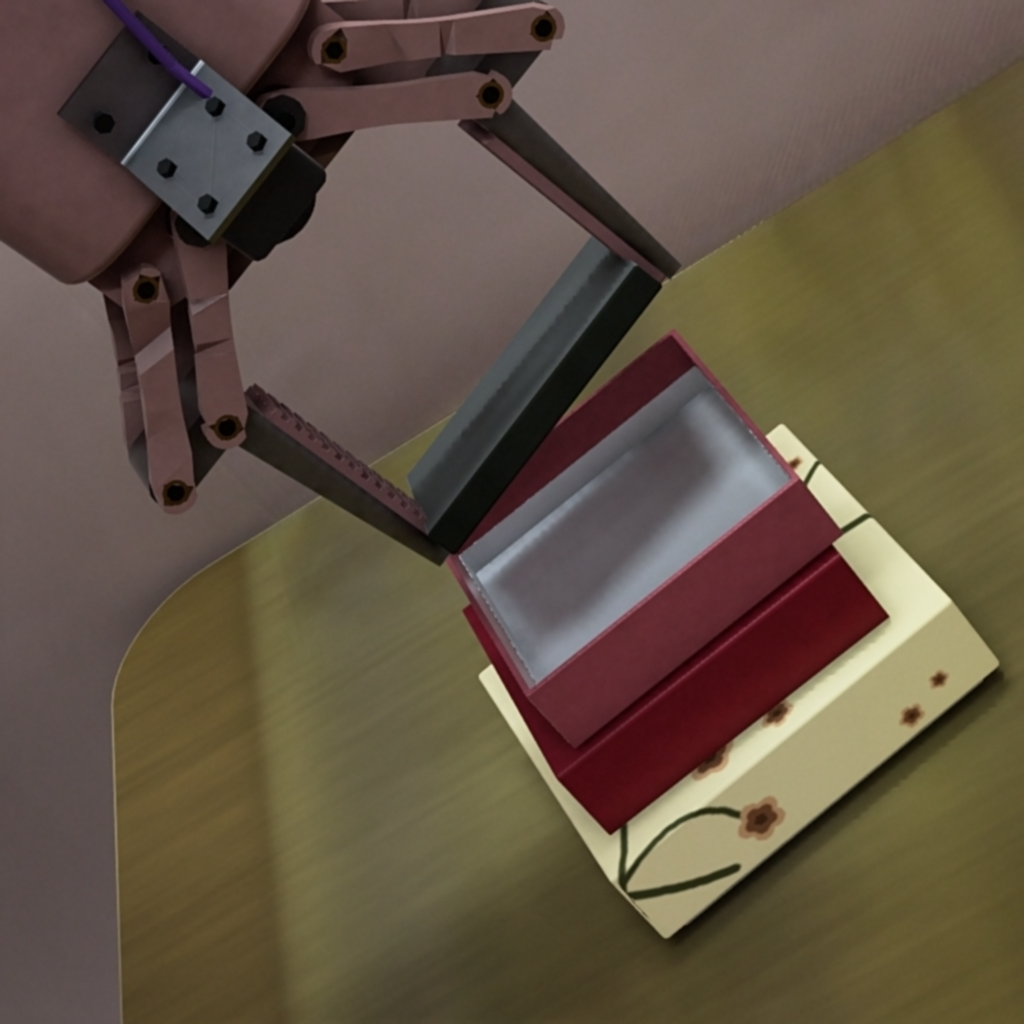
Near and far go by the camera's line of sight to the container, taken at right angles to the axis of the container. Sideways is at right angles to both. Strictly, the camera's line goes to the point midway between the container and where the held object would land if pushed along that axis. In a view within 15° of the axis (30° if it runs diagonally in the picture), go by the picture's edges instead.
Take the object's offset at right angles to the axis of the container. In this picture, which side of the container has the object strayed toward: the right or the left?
It has strayed toward the right.
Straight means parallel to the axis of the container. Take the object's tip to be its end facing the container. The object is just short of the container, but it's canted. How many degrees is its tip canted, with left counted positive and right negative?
-12°
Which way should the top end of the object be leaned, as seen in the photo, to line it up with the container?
Right
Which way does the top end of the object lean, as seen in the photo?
Left
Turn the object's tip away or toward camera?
away
